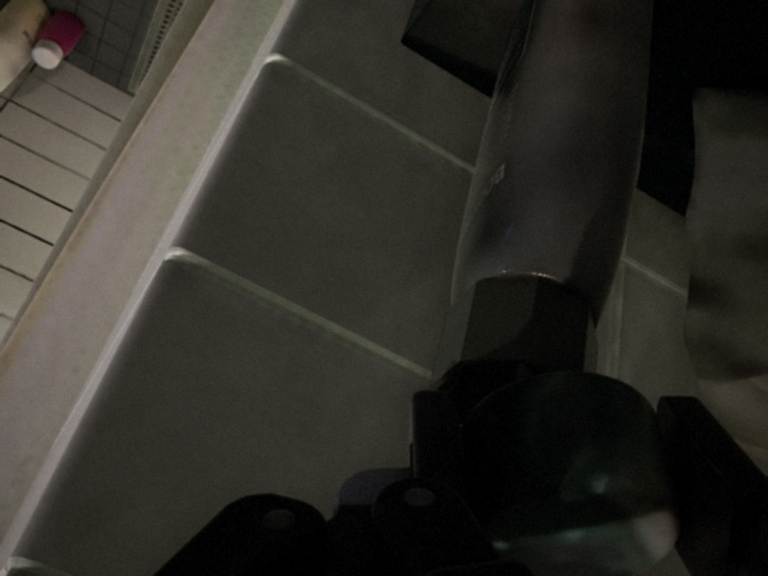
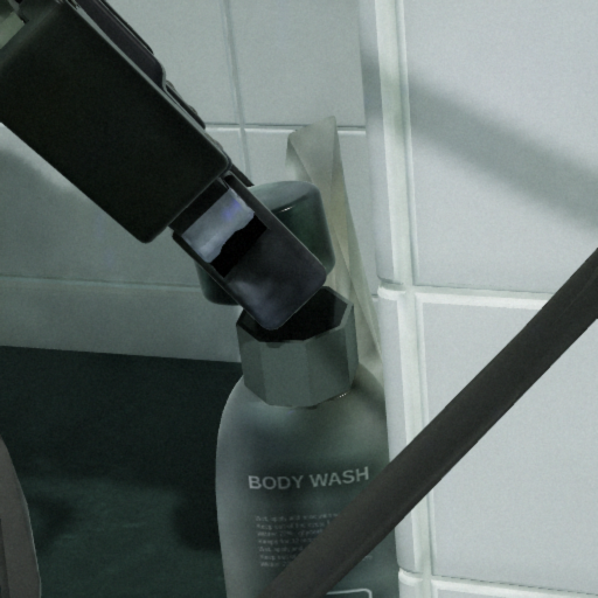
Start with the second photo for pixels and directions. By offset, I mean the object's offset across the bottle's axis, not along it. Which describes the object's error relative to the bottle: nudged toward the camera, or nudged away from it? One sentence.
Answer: It's nudged away from the camera.

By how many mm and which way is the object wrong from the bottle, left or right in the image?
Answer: 5.6 mm left

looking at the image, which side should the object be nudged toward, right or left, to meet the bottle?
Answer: right

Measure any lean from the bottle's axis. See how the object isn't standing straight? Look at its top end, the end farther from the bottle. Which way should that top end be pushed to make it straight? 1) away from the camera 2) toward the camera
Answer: 2

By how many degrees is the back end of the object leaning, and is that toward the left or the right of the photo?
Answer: 7°, toward the left.

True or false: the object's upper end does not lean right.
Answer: true
